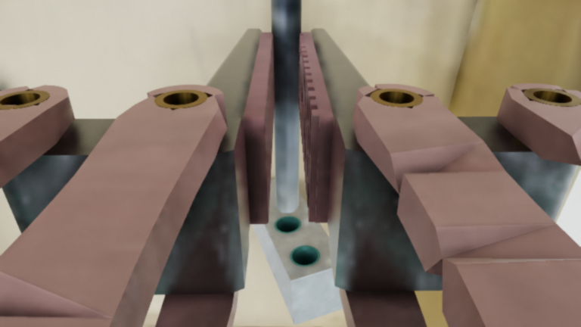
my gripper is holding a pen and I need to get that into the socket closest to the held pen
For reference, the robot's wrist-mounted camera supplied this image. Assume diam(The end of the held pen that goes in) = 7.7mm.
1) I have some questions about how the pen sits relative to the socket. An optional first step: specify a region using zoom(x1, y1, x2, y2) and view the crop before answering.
zoom(250, 110, 430, 290)
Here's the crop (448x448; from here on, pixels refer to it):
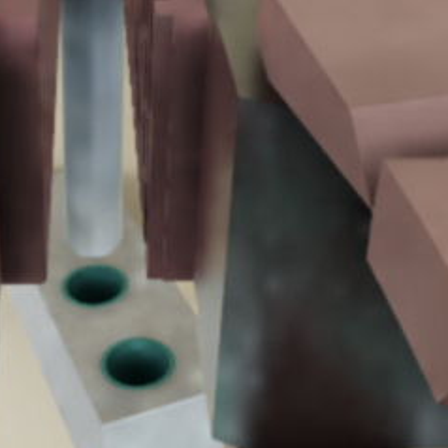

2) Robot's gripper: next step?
Tilt the pen's rear end 3° left and 5° away from the camera, pivoting on its leading end. Shift the pen 3 mm away from the camera. Then slide it straight in.

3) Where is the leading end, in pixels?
x=93, y=242

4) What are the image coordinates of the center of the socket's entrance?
x=94, y=285

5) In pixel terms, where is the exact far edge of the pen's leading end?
x=92, y=224

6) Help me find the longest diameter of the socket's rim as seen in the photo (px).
58 px

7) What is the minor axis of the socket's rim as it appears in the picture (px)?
37 px

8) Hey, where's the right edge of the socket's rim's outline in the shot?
x=123, y=282

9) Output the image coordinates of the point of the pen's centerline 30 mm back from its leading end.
x=92, y=55

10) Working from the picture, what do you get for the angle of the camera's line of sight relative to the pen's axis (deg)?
49°

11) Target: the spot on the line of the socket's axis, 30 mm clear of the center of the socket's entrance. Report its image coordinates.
x=79, y=106

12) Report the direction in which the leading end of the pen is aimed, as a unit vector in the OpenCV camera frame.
[0.00, 0.82, 0.57]

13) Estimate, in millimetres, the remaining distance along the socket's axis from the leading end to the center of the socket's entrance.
10 mm

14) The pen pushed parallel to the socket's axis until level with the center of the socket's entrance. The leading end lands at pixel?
x=98, y=299

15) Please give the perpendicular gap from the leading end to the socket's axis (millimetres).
3 mm
